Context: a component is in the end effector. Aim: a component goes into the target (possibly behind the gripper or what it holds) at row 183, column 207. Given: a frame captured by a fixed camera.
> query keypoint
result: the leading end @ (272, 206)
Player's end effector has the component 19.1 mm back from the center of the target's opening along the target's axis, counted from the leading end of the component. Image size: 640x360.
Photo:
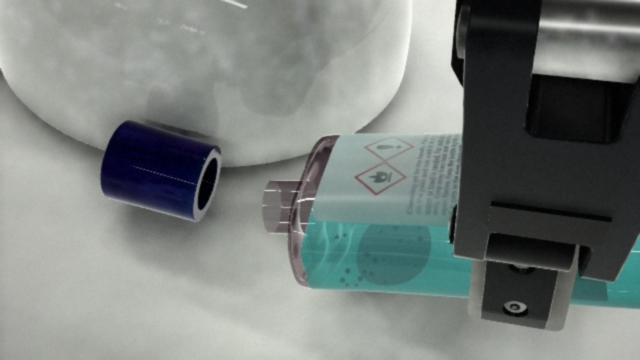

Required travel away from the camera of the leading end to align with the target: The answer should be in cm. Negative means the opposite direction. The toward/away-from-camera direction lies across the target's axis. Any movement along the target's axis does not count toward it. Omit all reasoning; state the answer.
-0.2
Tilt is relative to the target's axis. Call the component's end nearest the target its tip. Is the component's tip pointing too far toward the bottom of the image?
Yes
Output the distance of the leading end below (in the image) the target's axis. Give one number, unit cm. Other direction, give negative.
0.2
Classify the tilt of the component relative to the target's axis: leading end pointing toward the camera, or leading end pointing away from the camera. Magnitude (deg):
away, 12.6°
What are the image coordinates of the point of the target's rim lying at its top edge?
(214, 157)
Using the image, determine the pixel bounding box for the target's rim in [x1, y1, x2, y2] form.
[197, 157, 216, 209]
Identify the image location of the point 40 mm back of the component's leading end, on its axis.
(414, 211)
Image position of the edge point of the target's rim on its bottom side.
(200, 210)
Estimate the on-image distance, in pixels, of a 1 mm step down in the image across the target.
3.6
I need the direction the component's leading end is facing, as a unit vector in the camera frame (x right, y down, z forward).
[-0.95, -0.02, 0.30]
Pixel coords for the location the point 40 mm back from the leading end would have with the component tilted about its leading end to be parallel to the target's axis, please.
(411, 243)
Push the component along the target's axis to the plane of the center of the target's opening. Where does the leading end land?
(207, 189)
